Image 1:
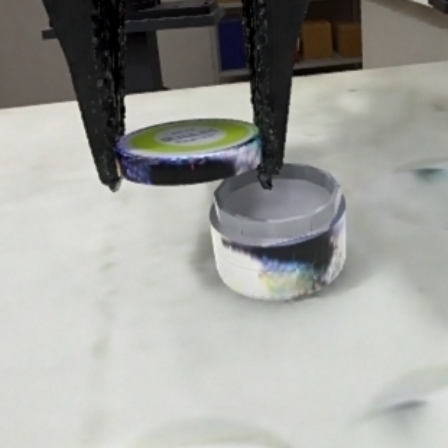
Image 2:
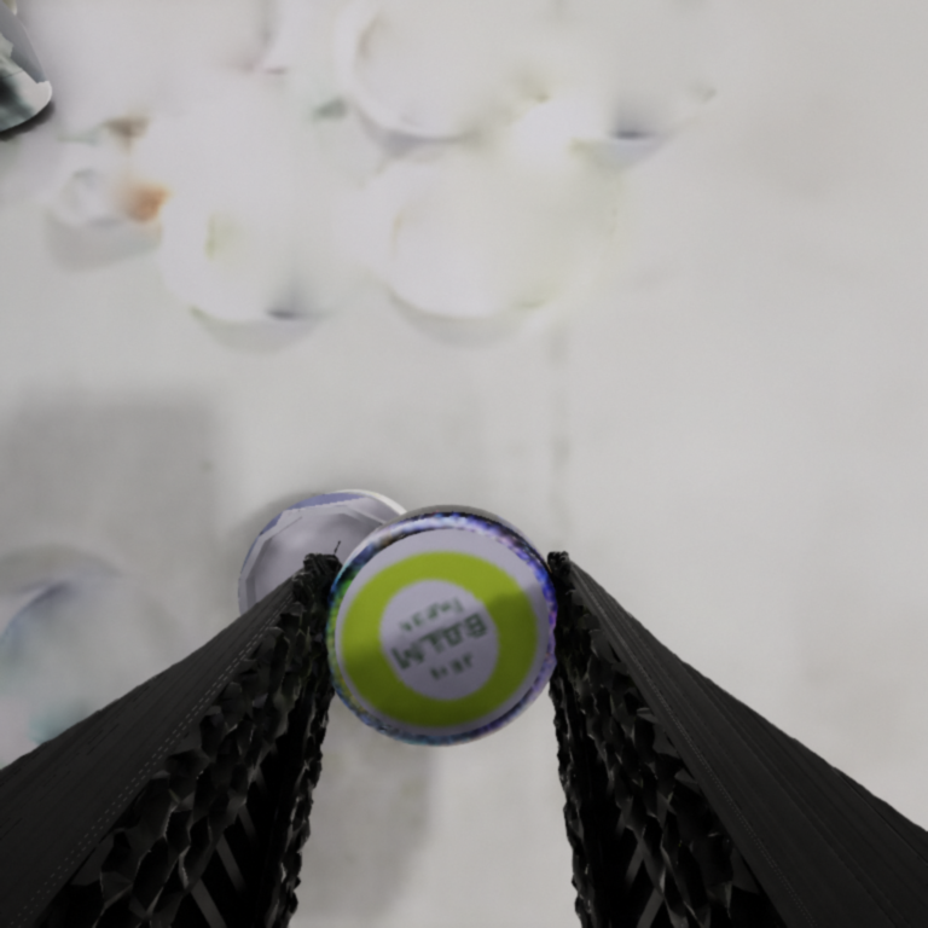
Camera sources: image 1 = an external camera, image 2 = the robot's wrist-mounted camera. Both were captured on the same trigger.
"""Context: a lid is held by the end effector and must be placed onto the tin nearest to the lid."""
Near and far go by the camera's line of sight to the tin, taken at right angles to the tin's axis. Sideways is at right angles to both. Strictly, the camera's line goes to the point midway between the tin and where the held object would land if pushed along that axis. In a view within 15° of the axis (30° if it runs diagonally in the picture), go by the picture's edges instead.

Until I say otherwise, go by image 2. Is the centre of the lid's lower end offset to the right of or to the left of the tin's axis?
right
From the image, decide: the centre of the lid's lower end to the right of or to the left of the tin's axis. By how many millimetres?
right, 21.5 mm
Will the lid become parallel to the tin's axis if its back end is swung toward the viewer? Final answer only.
yes
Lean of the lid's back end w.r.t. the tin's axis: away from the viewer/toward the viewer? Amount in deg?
away, 7°
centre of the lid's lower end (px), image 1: (190, 160)
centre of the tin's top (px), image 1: (276, 189)
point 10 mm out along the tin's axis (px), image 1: (274, 157)
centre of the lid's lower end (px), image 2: (442, 618)
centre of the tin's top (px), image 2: (328, 595)
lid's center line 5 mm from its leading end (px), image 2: (441, 631)
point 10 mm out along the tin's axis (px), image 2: (316, 609)
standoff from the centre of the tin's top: 11.4 mm
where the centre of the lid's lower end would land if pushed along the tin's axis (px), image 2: (442, 602)
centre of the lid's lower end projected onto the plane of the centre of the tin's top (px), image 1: (196, 197)
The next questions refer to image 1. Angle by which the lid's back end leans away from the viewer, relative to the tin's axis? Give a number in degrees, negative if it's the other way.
7
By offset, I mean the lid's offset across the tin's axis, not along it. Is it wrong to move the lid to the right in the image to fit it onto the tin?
No
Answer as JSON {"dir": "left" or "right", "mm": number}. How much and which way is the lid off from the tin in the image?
{"dir": "left", "mm": 22.5}
